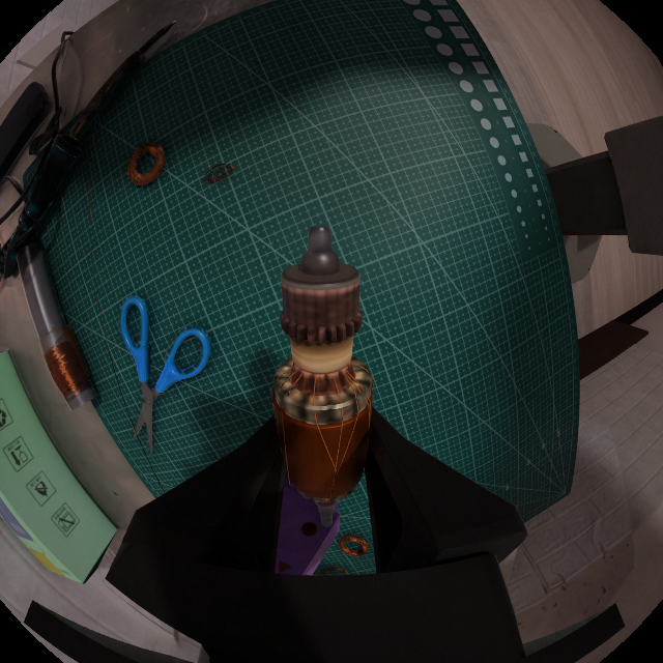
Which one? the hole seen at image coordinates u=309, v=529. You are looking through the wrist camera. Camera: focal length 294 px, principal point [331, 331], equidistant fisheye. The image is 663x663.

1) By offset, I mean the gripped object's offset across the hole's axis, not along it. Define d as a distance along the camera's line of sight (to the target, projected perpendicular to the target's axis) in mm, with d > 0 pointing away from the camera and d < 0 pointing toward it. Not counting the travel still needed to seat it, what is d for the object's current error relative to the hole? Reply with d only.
-2.3
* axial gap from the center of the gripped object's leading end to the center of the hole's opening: 14.4 mm
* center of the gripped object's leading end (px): [326, 522]
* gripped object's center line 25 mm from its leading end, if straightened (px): [326, 505]
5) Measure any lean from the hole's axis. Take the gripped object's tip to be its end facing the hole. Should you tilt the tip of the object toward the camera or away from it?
away
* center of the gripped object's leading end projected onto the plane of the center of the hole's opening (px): [327, 530]
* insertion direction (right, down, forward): [0.00, 0.85, 0.52]
